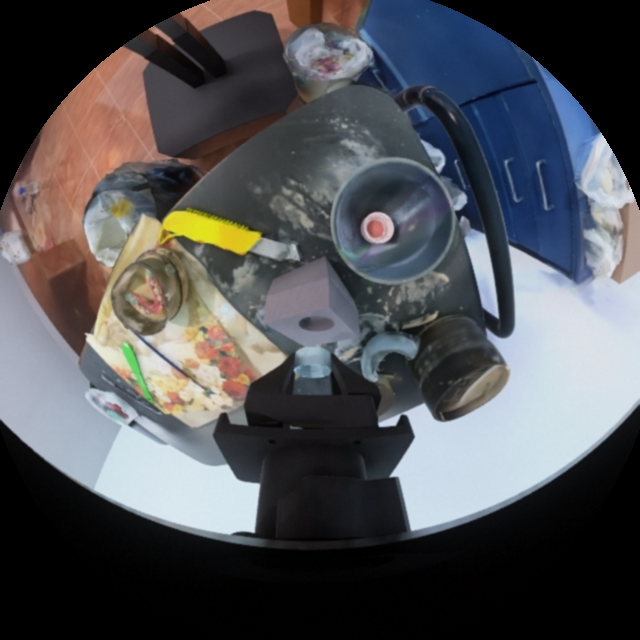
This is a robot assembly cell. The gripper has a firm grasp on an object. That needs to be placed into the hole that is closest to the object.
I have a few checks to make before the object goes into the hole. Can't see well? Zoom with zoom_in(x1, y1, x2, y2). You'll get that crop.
zoom_in(260, 280, 370, 390)
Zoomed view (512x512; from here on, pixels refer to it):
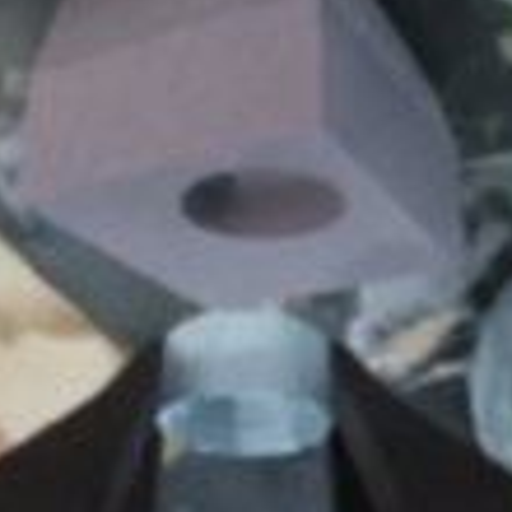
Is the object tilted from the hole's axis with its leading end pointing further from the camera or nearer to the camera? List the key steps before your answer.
If it were straight, the object would be seen about 73° from end-on
It's seen about 64° from end-on
Its back end leans 73 - 64 = 9° nearer to the camera, so its leading end points further from the camera
So: Further
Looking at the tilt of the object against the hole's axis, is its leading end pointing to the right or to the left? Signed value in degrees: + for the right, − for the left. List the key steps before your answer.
Leading end at (246, 345)
10 mm back along its center line: (245, 394)
If it were straight, that would be at (245, 397)
The difference has a component of 0.5 px to the right
At about 5.53 px/mm, that's 0.5 / 5.53 = 0.1 mm
Its back end leans asin(0.1 / 10) = 1° that way, so its leading end points to the left
So: -1
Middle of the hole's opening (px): (263, 206)
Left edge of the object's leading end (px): (164, 344)
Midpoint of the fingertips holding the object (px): (245, 368)
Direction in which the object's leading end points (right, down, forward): [-0.01, -0.83, 0.56]
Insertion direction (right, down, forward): [0.00, -0.90, 0.43]
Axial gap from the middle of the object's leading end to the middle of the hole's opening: 30.8 mm
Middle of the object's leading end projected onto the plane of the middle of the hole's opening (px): (248, 194)
